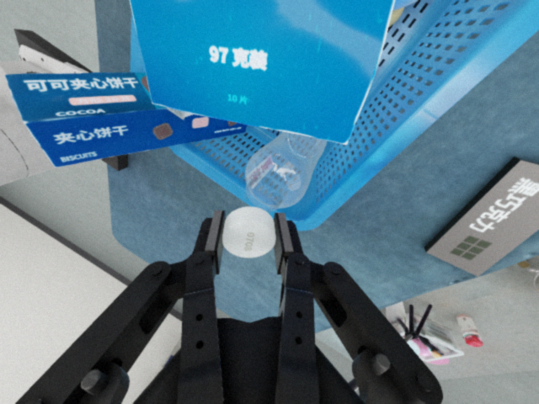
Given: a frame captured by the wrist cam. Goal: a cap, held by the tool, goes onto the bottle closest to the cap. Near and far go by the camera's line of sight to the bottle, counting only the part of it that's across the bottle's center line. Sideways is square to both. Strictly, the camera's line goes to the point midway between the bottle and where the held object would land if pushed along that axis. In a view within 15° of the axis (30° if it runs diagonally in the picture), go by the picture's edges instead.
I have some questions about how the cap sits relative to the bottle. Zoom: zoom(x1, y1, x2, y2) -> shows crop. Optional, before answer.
zoom(200, 160, 300, 260)
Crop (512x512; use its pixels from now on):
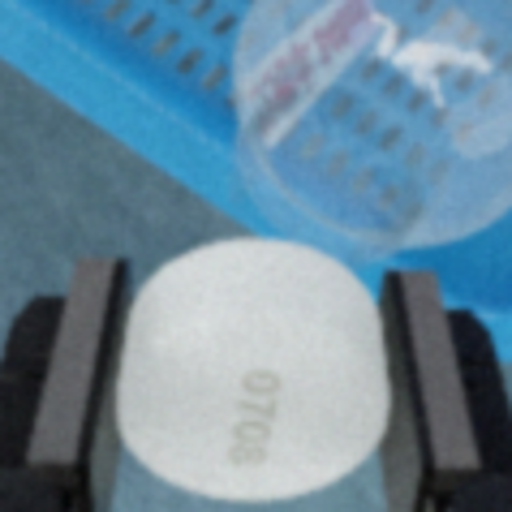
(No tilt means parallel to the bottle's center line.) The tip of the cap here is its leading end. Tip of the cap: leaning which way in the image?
Left
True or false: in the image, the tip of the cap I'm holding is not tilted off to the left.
False
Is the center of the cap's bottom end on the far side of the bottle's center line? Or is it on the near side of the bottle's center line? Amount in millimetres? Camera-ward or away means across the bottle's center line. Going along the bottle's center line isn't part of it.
Far side, 10 mm
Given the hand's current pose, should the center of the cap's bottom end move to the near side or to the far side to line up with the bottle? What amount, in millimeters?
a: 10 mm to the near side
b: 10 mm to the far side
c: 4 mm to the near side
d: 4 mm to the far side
a
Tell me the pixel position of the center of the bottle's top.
[314, 198]
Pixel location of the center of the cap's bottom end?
[255, 332]
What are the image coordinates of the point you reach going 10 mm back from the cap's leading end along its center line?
[254, 383]
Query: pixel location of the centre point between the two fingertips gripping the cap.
[256, 341]
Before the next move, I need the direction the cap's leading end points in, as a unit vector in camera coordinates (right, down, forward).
[-0.07, -0.60, 0.80]
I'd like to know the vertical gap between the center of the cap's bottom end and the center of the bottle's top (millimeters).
20 mm
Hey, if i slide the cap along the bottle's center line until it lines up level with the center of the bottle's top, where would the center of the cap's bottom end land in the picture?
[309, 252]
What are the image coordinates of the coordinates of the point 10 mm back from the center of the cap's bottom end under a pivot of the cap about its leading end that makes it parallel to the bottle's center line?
[224, 377]
